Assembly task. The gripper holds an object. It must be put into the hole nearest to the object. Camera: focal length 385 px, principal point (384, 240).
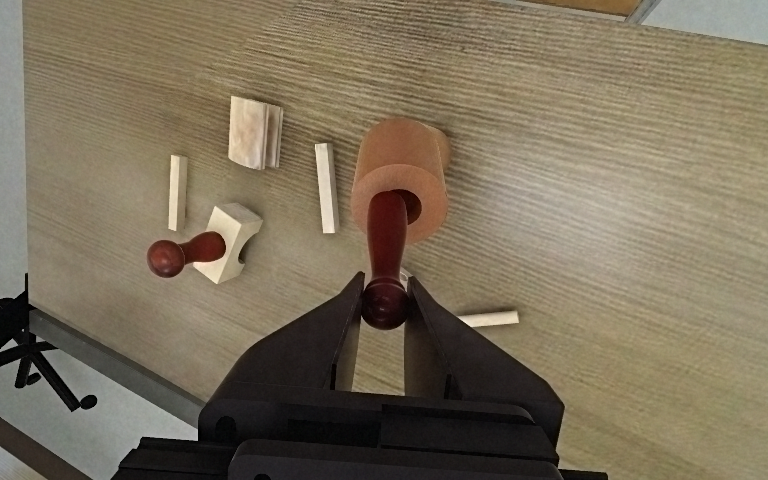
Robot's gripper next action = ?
Move the object 5.7 mm right and 2.6 mm away from the camera. Then push it straight in.

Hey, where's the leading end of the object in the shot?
(387, 205)

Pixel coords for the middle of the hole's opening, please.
(398, 208)

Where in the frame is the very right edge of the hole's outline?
(421, 209)

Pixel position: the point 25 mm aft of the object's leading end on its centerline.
(386, 238)

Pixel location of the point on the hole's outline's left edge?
(376, 208)

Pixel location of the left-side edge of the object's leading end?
(369, 205)

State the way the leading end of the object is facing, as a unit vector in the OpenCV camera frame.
[0.03, -0.64, 0.77]

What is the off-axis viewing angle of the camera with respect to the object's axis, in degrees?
35

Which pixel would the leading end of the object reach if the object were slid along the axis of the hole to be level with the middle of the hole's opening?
(387, 204)
